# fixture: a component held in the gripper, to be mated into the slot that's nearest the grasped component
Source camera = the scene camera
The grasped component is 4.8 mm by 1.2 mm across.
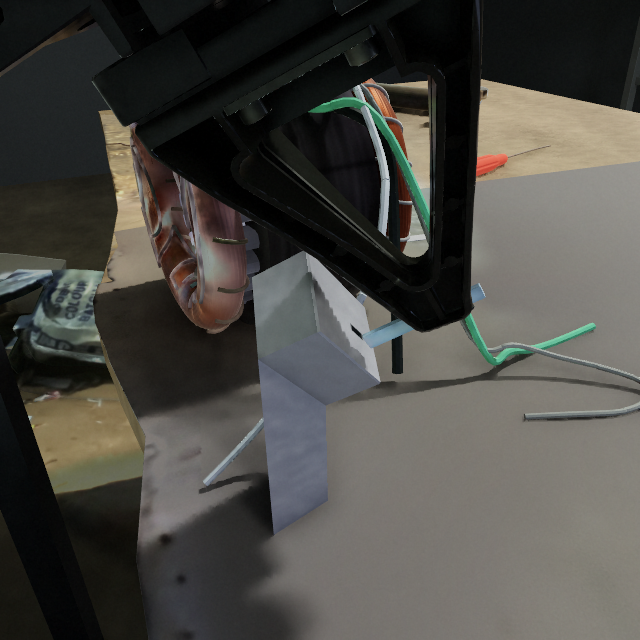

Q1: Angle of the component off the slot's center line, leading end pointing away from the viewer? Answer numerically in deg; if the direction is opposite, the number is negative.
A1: 0
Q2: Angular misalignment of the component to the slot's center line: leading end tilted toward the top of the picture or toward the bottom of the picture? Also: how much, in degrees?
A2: 0 degrees
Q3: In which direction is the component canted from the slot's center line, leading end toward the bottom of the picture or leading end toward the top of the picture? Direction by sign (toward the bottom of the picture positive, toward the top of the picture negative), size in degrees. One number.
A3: 0
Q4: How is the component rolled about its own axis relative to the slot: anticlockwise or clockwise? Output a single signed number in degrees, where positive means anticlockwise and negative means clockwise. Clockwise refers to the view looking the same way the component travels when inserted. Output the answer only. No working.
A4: -11
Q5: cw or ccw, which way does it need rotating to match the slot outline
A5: ccw
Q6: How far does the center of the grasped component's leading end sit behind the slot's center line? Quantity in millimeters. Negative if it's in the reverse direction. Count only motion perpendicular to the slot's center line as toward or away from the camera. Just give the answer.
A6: -4.4
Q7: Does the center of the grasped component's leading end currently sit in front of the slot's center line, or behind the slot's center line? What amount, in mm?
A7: In front, 4.4 mm
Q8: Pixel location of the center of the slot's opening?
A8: x=356, y=332
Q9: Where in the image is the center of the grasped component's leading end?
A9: x=366, y=341
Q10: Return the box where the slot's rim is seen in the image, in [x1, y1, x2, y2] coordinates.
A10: [351, 324, 362, 339]
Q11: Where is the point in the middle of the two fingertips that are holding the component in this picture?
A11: x=443, y=315
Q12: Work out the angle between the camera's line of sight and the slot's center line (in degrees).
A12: 72 degrees
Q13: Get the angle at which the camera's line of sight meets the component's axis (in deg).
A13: 72 degrees
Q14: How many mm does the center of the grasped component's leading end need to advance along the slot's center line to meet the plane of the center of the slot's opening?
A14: 2.7 mm
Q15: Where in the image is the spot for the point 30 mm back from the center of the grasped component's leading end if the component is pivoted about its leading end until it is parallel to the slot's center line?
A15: x=477, y=293
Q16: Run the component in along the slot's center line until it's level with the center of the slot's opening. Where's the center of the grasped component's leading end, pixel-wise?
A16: x=356, y=345
